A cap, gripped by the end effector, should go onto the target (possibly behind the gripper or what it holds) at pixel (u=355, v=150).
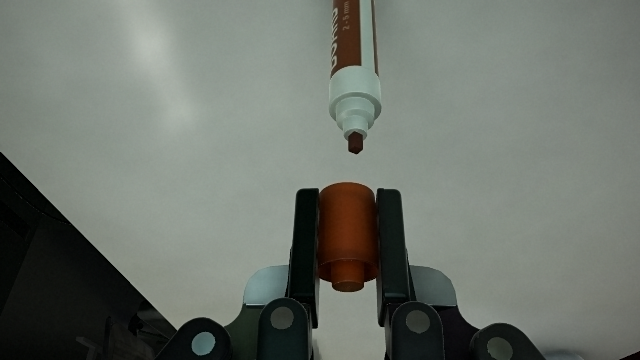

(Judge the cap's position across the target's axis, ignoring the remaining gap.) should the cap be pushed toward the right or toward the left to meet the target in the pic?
toward the right
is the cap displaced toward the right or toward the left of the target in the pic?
toward the left
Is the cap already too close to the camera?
No
